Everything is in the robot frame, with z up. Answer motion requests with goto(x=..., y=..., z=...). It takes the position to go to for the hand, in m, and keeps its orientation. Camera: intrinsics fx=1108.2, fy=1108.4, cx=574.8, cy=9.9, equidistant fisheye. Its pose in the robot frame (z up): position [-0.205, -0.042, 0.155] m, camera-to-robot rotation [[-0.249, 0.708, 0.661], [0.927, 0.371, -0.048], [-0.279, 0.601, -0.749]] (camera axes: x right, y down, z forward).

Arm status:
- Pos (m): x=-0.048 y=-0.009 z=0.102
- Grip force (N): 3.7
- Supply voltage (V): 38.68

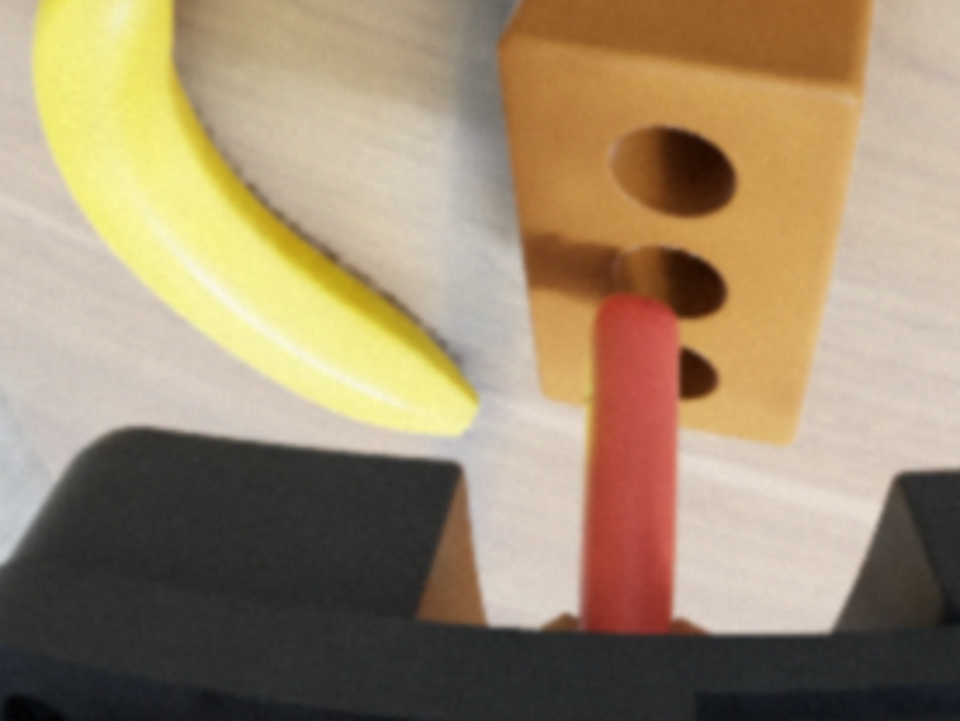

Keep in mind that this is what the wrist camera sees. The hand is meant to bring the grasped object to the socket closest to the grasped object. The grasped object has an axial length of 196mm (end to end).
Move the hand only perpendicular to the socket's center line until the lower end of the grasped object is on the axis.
goto(x=-0.050, y=-0.005, z=0.102)

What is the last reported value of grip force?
3.7 N

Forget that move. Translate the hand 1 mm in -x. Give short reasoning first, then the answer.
Now at x=-0.048 y=-0.009 z=0.102
Move by x=-0.001 y=0.000 z=0.000
x: -0.048 - 0.001 = -0.049
y: -0.009 + 0.000 = -0.009
z: 0.102 + 0.000 = 0.102
Answer: goto(x=-0.049, y=-0.009, z=0.102)
